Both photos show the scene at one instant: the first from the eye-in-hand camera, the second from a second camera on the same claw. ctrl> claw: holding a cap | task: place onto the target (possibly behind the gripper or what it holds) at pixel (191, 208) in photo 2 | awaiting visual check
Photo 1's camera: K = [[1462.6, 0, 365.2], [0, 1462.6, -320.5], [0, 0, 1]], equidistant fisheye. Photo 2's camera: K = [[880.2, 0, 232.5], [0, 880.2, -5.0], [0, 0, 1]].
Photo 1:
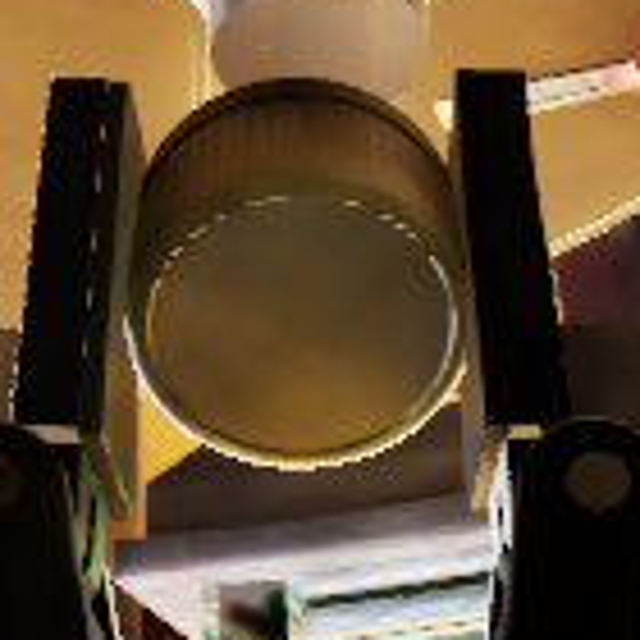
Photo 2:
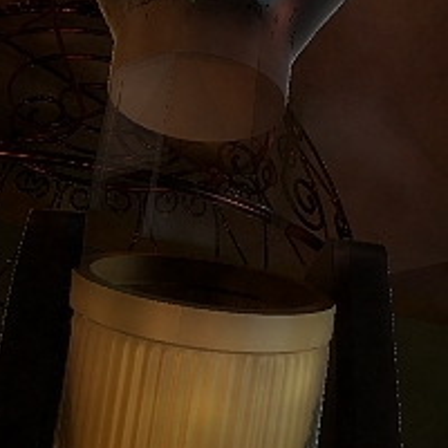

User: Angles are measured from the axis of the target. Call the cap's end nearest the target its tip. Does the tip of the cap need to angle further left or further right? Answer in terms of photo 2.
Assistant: Further left
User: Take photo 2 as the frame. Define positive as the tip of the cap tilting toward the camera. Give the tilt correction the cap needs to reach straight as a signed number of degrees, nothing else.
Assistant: -28.6
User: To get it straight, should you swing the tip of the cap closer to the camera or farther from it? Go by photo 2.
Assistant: farther
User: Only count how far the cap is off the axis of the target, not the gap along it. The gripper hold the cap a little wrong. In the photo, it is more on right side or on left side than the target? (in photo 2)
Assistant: Right side
